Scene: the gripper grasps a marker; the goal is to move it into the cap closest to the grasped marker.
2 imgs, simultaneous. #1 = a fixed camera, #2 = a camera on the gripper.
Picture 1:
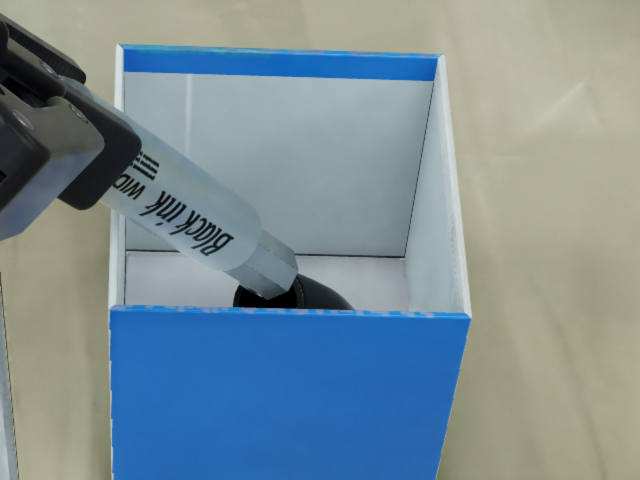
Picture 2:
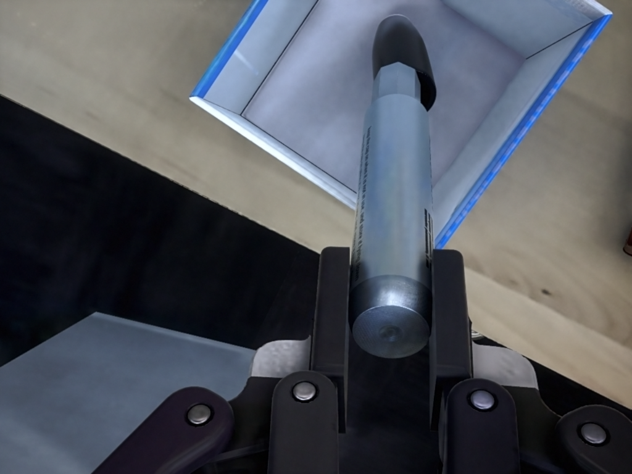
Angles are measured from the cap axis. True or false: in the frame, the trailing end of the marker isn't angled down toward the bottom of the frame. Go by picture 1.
True
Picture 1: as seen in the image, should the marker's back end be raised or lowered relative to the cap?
it should be lowered.
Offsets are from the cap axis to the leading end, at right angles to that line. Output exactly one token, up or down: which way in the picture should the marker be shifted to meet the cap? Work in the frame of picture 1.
down
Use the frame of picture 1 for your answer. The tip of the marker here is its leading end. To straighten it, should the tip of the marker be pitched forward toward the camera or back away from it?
The tip should be pitched back away from the camera.
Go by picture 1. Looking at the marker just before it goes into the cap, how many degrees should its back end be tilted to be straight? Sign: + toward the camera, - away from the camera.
+3°
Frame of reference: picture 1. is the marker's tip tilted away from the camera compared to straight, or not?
no
